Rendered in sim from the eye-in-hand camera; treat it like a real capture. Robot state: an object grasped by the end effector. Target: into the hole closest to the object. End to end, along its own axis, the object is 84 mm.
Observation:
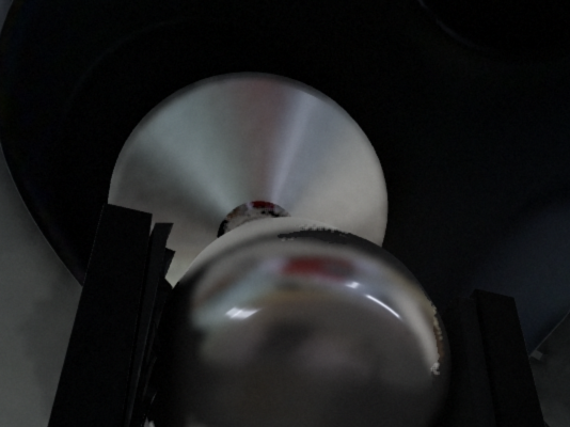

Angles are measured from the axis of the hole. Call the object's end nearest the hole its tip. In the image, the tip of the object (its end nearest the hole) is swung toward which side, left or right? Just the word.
right
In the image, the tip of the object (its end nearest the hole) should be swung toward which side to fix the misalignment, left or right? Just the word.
left
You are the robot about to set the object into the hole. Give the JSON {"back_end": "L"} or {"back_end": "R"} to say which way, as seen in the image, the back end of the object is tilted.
{"back_end": "L"}
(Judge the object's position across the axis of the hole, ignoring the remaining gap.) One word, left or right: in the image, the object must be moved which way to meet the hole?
left
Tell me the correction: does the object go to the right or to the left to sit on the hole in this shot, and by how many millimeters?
To the left, 7 millimeters
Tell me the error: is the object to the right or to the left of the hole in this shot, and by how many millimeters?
To the right, 7 millimeters
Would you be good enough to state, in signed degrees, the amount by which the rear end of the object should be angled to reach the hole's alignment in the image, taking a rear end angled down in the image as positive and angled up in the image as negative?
-4°
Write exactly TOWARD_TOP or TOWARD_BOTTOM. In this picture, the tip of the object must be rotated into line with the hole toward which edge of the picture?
TOWARD_BOTTOM
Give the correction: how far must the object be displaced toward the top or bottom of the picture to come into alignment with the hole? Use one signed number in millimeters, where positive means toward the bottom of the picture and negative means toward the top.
-5 mm
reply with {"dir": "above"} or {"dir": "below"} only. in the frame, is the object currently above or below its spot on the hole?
{"dir": "below"}
